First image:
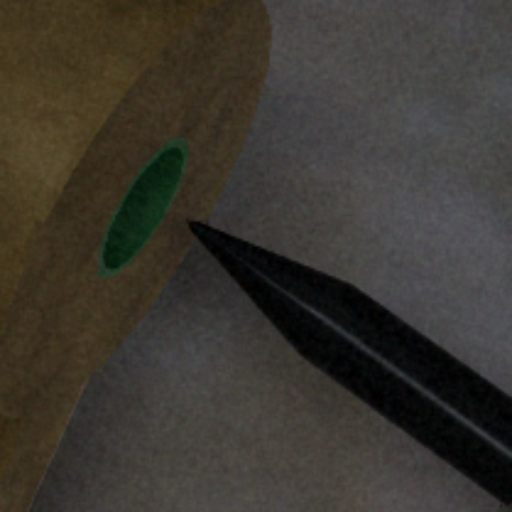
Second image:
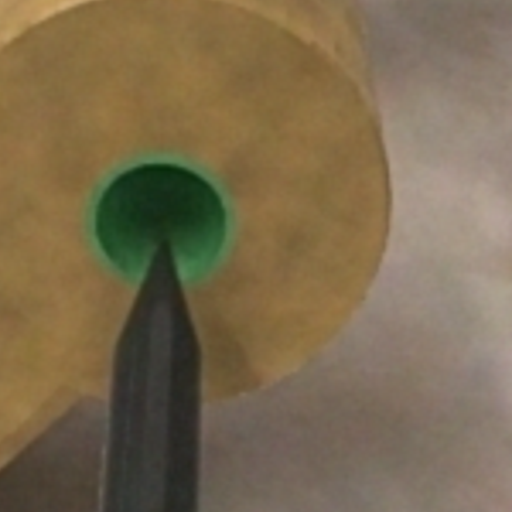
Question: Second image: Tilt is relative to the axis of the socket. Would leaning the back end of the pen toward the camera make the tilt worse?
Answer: No
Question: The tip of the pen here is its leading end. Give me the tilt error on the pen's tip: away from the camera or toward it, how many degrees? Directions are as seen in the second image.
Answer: Toward the camera, 12°
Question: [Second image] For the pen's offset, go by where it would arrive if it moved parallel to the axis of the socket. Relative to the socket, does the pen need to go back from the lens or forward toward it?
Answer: Back from the lens, 2 mm.
